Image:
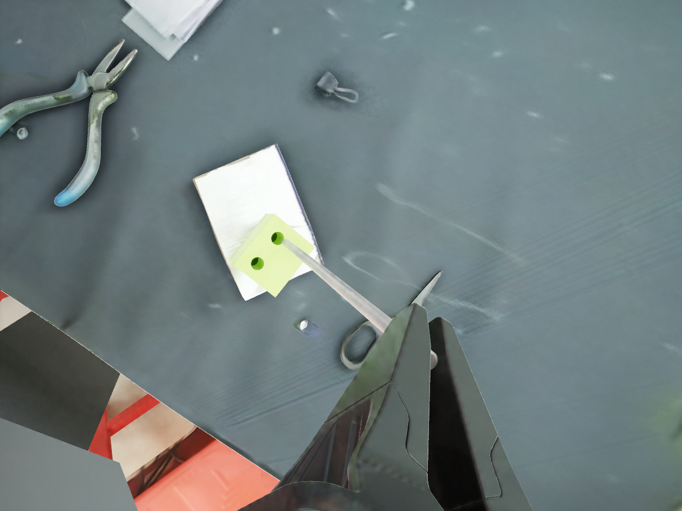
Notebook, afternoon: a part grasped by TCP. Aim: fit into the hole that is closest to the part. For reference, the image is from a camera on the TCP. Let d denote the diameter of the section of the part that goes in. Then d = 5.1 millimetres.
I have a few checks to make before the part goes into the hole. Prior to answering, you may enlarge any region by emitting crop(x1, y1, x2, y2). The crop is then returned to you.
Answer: crop(240, 170, 340, 270)
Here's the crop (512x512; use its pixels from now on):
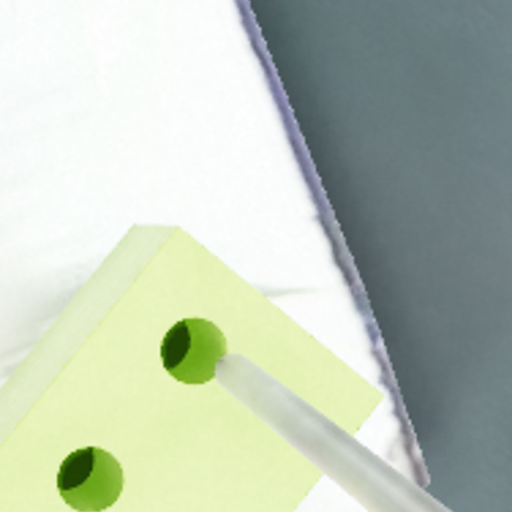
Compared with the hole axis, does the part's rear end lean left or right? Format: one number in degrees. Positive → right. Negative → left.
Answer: -1
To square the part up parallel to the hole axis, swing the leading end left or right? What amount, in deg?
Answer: 1 degree left
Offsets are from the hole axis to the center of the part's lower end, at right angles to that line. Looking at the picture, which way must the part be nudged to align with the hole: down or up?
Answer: Up
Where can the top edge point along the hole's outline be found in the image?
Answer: [194, 316]
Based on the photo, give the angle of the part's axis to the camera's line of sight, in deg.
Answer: 12
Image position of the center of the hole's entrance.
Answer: [194, 351]
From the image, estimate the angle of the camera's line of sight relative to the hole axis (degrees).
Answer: 10
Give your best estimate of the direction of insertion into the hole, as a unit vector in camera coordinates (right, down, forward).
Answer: [-0.28, -0.08, 0.96]
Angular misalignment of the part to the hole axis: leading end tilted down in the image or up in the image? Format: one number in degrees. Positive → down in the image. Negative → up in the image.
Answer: -4
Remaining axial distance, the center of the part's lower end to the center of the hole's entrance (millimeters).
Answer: Can't tell exactly from nearly end-on: probably 0 to 25 mm. A look from the side would help.
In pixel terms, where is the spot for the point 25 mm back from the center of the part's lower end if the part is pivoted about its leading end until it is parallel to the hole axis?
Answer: [269, 382]
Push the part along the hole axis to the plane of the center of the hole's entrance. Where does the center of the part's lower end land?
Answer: [218, 366]
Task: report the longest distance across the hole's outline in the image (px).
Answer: 69
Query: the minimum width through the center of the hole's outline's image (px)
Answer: 66
